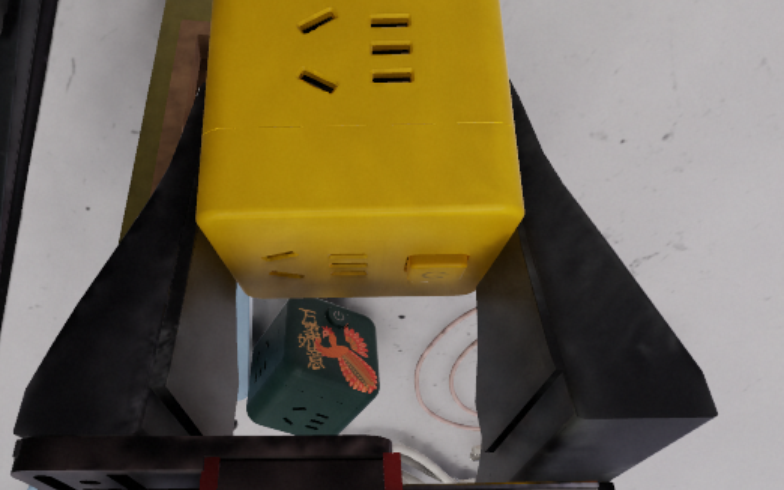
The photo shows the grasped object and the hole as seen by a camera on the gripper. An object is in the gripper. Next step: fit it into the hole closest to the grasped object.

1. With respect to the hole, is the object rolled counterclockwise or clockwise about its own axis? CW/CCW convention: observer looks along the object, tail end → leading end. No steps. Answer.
Counterclockwise

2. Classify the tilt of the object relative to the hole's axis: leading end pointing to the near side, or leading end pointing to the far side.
Far side

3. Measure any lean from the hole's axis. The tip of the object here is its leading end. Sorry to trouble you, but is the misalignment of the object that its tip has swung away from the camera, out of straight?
Yes

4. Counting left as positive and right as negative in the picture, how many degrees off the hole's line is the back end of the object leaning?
7°

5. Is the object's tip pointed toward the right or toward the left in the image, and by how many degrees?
Toward the right, 7°

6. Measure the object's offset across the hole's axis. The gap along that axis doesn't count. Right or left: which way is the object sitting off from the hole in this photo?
right

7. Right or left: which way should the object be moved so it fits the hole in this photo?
left

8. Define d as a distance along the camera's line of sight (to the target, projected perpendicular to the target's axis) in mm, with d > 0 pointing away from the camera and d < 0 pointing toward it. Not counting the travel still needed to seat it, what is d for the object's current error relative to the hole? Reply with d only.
-31.6

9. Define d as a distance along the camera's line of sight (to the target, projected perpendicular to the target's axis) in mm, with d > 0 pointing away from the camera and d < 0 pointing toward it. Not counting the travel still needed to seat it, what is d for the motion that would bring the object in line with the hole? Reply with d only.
31.6

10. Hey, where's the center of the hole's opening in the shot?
(285, 116)

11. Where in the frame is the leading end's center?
(357, 196)

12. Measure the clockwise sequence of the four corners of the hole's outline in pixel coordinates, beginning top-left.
(197, 34), (383, 50), (384, 208), (171, 194)

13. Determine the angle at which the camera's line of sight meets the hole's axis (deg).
36

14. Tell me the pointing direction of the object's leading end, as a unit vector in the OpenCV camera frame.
[0.03, 0.35, 0.94]

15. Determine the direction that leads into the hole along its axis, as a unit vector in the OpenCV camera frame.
[-0.09, 0.44, 0.89]

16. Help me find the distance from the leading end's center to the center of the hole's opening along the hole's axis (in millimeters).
10.9

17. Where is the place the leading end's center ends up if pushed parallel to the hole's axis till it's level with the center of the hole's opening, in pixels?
(353, 214)
